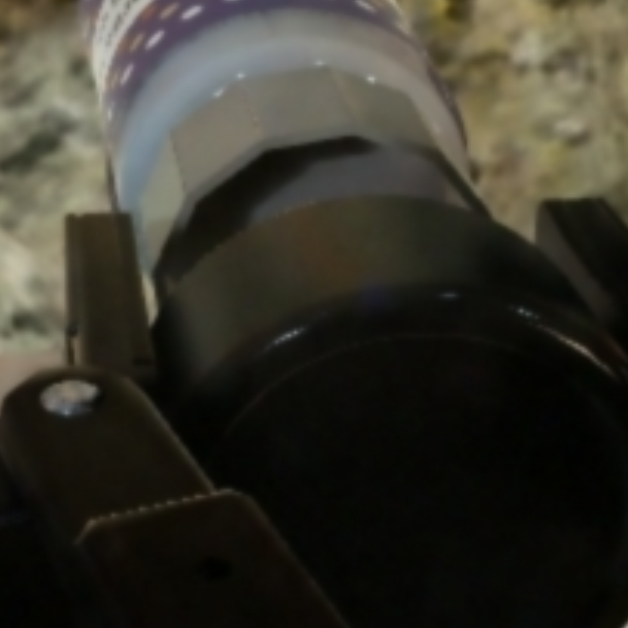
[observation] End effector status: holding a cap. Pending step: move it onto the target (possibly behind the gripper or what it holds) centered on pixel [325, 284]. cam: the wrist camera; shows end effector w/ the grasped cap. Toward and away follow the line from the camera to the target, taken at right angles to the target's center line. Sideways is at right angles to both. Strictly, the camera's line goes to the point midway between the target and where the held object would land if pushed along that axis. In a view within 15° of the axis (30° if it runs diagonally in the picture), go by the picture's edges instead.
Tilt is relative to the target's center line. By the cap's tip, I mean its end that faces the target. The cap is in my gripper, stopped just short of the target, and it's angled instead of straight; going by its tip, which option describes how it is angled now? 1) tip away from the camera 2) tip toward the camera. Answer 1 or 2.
1
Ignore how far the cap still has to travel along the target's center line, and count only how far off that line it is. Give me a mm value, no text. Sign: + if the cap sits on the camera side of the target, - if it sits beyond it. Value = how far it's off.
3.2
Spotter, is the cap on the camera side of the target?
Yes
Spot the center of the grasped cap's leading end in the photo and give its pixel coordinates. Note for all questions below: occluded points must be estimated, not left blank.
[362, 401]
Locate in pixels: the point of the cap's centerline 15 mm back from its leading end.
[396, 490]
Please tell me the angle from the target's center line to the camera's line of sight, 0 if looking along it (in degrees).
31
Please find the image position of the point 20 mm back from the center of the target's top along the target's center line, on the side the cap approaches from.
[361, 381]
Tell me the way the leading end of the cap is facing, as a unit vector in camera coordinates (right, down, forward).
[-0.04, -0.39, 0.92]
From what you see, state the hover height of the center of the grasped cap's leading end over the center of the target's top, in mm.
27.8
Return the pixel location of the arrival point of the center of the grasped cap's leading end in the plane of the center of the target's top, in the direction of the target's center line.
[311, 262]
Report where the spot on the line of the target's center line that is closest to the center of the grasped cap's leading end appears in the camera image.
[378, 425]
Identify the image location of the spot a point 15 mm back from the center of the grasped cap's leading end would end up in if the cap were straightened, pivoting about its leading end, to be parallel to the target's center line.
[397, 497]
